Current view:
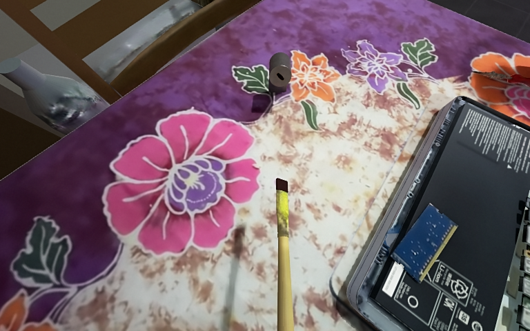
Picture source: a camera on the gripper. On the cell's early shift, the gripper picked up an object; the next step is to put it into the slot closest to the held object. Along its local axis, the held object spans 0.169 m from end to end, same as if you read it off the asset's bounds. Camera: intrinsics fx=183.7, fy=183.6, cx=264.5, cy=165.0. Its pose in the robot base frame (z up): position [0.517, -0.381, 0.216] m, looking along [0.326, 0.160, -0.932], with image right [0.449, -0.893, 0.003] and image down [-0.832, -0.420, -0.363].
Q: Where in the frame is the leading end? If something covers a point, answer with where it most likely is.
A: (281, 179)
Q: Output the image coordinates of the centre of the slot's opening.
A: (280, 76)
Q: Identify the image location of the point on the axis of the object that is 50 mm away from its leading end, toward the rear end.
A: (283, 253)
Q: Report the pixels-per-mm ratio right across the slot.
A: 0.9
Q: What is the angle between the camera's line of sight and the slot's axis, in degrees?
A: 31 degrees
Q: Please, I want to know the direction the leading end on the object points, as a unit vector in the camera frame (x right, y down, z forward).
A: [0.03, -0.83, 0.55]
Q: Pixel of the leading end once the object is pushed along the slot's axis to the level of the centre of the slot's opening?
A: (278, 74)
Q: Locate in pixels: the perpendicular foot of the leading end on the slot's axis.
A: (284, 181)
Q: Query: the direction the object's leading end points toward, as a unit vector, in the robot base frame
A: [0.89, 0.41, -0.21]
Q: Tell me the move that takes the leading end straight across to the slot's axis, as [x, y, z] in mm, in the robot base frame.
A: [0.4, -2.3, -2.9]
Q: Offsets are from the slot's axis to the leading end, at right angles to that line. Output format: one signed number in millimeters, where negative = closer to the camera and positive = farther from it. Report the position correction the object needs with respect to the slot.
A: 3.2
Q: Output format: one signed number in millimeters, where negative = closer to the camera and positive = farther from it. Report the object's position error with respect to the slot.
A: -3.2
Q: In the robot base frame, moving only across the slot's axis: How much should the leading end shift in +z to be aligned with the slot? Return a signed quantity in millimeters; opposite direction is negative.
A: -2.9
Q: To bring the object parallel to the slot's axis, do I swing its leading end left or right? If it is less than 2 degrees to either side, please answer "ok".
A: ok
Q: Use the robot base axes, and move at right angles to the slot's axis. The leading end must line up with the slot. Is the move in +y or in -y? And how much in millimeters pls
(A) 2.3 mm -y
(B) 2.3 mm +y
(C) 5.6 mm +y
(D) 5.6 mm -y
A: A
